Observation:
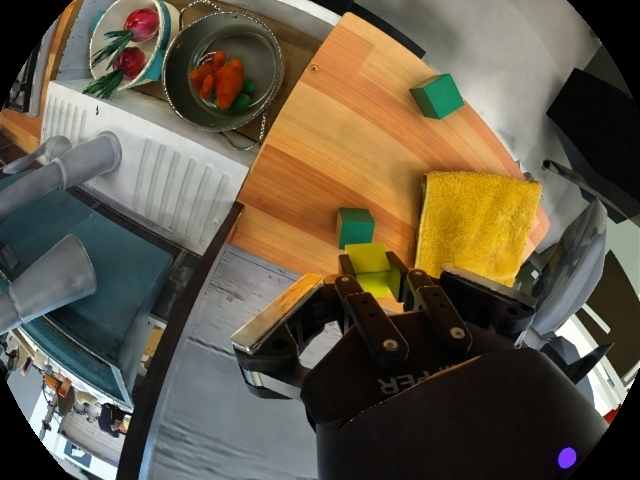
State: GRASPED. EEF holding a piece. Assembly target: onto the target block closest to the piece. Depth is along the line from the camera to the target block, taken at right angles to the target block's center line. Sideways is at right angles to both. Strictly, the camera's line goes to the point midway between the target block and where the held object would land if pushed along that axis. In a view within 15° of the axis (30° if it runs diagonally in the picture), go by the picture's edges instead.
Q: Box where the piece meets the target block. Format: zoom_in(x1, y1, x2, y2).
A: zoom_in(290, 200, 410, 320)
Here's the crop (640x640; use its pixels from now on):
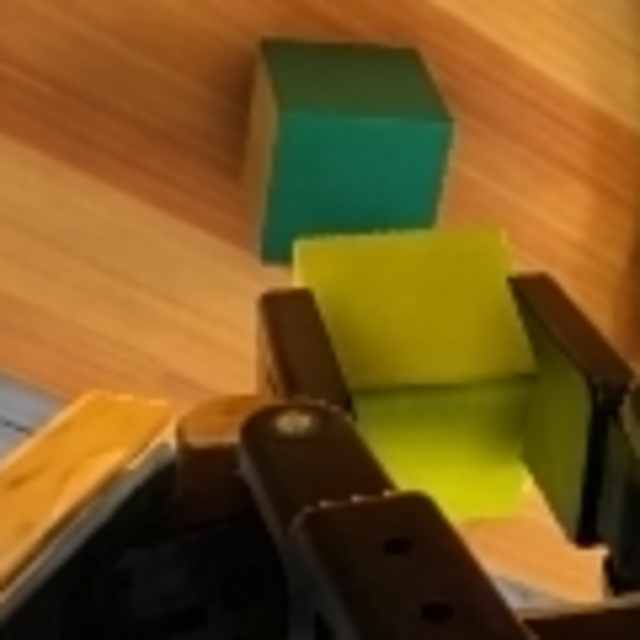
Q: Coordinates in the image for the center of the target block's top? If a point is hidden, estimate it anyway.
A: [356, 195]
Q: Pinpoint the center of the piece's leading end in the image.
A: [393, 306]
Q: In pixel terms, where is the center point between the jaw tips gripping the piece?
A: [406, 337]
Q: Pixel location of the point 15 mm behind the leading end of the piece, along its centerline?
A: [410, 381]
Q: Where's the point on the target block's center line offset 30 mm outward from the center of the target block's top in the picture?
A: [392, 303]
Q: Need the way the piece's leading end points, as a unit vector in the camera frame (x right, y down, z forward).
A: [-0.03, -0.63, 0.78]
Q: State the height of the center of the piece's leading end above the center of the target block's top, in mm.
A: 28.3
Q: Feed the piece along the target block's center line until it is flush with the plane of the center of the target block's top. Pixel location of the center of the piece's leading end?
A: [359, 204]
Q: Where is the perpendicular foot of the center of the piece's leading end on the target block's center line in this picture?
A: [390, 296]
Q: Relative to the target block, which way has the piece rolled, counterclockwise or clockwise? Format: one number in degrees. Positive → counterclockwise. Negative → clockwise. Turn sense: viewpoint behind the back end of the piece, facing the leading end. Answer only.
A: +8
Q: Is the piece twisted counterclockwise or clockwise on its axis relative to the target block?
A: counterclockwise
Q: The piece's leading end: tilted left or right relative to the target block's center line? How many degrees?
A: 3° right
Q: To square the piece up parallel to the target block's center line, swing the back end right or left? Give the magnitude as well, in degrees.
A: 3° right
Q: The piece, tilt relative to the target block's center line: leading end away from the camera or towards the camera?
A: towards
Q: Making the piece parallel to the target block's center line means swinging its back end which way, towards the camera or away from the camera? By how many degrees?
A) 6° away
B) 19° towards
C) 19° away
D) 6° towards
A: D
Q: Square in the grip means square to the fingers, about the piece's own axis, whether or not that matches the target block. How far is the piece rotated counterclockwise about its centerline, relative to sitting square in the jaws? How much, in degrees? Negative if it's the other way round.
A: +2
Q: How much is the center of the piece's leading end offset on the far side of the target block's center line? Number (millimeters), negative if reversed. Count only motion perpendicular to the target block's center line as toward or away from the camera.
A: +1.9
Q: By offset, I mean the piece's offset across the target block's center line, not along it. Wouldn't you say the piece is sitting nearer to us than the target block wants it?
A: No
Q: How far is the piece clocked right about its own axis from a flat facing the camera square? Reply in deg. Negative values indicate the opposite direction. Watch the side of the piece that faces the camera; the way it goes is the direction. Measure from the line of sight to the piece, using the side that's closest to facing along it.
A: +13
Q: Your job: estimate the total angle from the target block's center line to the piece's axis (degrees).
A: 7
